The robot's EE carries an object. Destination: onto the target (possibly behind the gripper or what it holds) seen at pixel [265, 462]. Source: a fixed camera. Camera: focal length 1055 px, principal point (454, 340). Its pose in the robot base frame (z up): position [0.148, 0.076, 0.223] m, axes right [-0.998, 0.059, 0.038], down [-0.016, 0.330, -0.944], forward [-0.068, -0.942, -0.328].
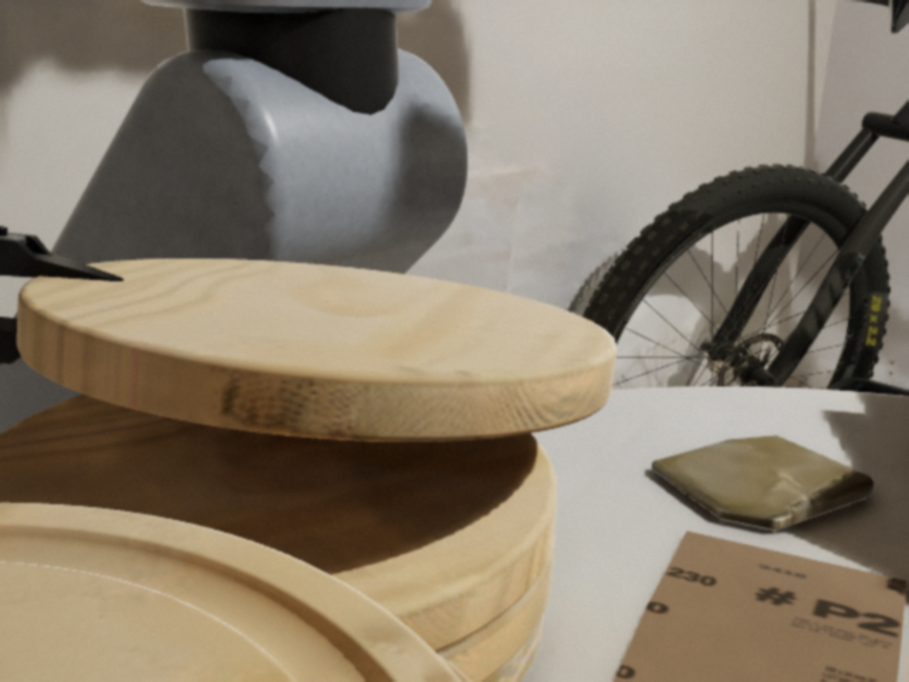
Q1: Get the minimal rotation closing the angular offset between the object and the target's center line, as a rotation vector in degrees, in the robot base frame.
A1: [-8, 5, 0]
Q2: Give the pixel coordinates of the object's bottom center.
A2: (324, 356)
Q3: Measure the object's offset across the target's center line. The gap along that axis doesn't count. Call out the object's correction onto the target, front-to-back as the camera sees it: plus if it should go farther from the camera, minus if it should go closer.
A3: -17 mm
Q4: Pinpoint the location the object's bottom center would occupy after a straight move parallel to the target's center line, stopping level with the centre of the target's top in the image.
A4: (325, 440)
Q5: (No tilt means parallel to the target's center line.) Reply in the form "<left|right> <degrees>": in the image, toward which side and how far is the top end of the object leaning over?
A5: right 5
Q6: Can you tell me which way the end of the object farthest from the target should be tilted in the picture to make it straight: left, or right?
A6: Left
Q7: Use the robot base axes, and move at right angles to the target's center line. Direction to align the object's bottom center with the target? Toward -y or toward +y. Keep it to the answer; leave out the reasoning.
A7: +y
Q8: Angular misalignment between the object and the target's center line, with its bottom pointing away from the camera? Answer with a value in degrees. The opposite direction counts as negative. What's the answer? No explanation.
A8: -7
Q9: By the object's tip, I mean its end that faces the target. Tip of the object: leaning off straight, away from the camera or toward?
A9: Toward
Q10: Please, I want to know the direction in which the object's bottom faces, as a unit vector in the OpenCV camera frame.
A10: [-0.11, 0.97, 0.19]
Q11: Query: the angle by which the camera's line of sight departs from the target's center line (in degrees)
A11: 64°
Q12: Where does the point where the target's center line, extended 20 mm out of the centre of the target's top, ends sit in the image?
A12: (264, 409)
